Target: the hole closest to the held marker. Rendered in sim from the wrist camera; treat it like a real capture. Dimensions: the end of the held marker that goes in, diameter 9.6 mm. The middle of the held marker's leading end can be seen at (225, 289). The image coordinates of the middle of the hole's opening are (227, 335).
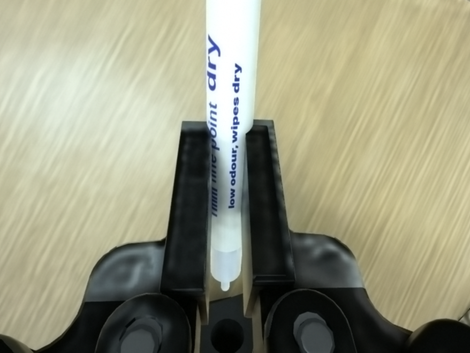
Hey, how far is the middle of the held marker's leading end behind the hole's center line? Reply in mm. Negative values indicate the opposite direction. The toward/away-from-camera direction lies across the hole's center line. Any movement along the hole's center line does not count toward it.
3
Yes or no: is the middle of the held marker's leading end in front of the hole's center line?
no
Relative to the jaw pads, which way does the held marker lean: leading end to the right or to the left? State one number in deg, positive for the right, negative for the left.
0
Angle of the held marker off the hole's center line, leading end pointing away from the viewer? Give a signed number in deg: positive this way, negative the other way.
-1
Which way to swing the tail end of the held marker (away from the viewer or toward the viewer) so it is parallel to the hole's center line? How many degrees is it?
toward, 1°
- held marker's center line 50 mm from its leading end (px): (228, 168)
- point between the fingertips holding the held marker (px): (228, 150)
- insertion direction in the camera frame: [-0.07, 0.84, 0.54]
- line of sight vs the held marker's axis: 34°
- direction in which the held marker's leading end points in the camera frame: [-0.05, 0.85, 0.52]
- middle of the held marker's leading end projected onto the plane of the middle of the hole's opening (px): (223, 328)
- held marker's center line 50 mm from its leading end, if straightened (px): (231, 171)
